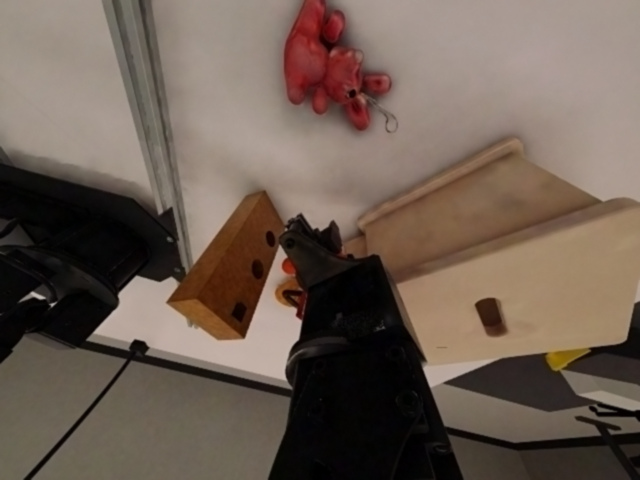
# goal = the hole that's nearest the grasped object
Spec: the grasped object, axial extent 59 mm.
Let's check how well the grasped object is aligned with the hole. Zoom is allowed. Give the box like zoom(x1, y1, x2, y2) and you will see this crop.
zoom(220, 230, 320, 330)
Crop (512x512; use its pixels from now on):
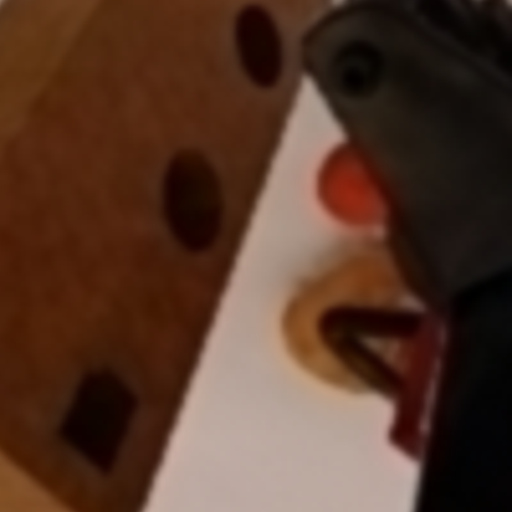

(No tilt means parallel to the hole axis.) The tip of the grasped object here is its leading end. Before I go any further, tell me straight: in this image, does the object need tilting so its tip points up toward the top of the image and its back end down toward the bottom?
Yes

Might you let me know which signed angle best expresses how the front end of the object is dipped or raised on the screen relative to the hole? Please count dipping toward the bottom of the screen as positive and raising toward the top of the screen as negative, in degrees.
+9°

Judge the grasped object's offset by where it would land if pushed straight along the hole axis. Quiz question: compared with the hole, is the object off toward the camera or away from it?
Away from it
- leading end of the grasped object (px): (321, 196)
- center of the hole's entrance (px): (193, 200)
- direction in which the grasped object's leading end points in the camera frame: [-0.91, 0.33, 0.27]
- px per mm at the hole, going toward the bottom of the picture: 5.4
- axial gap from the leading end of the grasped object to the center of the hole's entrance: 24.7 mm
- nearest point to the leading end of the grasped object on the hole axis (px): (312, 181)
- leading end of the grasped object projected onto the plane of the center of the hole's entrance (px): (204, 214)
